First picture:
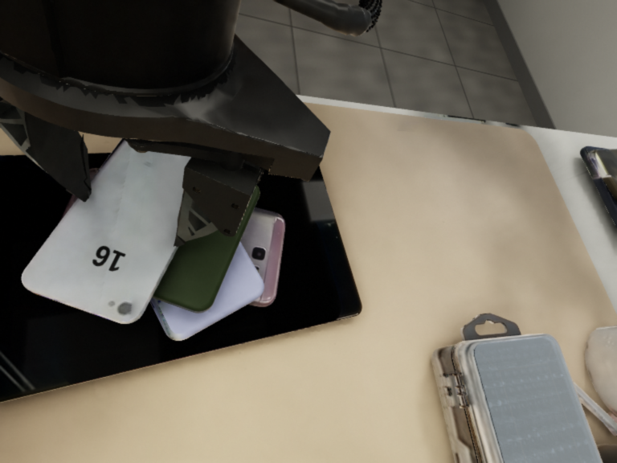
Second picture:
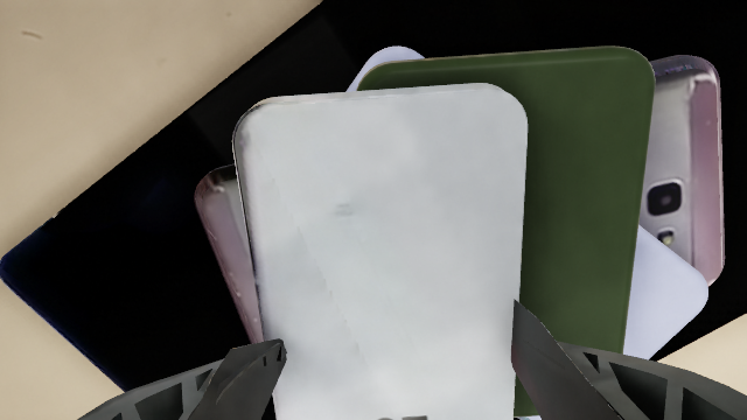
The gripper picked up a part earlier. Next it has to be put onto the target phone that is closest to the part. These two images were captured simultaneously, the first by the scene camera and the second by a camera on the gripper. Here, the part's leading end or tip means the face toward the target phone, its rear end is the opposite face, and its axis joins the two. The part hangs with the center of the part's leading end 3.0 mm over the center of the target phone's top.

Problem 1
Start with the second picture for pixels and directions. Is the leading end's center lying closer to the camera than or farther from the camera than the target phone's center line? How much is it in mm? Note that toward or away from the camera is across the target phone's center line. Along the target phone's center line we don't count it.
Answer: farther, 5.6 mm

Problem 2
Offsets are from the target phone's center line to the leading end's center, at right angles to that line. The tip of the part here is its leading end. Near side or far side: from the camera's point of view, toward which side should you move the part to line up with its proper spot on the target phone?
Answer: Near side

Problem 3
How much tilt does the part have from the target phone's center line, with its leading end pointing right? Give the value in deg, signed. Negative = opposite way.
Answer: 0

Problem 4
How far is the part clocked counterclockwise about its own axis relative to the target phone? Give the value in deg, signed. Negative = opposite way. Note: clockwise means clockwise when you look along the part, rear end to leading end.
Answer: 0

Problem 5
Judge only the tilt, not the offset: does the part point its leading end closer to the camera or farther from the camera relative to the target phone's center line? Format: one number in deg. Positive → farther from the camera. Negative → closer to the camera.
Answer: -1
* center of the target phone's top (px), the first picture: (189, 223)
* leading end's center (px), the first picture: (134, 219)
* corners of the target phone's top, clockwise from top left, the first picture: (174, 146), (263, 185), (207, 314), (94, 272)
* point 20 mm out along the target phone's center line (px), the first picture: (190, 209)
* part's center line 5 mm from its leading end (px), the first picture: (133, 216)
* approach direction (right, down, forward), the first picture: [-0.32, 0.39, 0.86]
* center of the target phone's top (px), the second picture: (502, 264)
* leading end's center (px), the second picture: (389, 320)
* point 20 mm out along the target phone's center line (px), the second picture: (526, 307)
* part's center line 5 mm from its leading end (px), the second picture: (390, 332)
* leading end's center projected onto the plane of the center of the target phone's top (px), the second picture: (388, 314)
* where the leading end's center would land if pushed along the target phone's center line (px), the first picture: (135, 221)
